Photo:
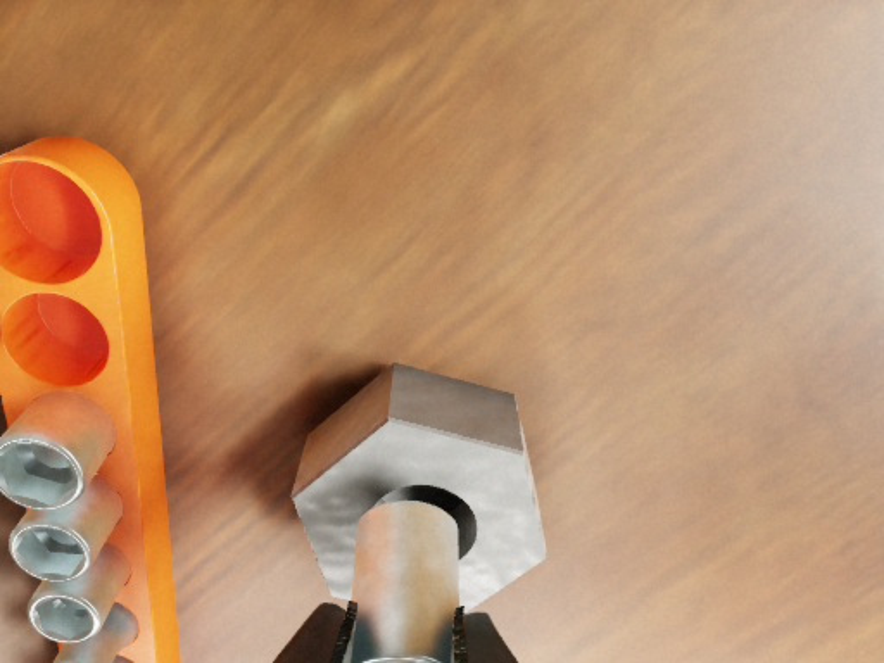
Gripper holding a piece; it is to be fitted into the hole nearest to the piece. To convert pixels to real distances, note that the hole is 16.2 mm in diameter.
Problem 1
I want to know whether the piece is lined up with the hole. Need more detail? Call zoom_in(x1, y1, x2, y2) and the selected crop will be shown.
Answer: zoom_in(170, 253, 580, 663)
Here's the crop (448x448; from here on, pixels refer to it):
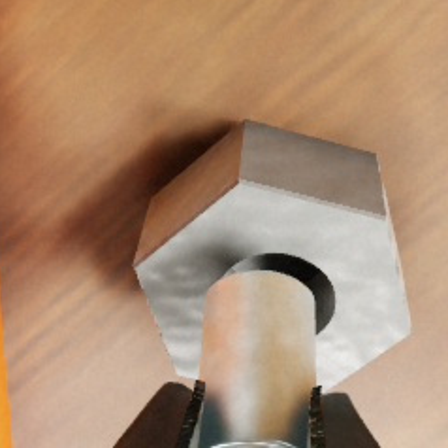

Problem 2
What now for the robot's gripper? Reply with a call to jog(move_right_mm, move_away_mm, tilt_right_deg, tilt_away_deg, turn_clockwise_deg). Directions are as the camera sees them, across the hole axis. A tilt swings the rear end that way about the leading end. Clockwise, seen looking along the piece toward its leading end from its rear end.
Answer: jog(2.0, 4.6, 0, -18, 0)
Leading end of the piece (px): [260, 298]
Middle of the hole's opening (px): [275, 301]
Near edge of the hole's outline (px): [278, 252]
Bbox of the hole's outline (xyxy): [215, 252, 336, 347]
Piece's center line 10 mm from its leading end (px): [256, 373]
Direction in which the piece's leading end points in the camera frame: [0.01, -0.70, 0.71]
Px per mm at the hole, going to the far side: 5.9
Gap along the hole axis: 4.8 mm
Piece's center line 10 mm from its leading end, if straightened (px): [256, 356]
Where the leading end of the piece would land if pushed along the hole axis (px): [261, 273]
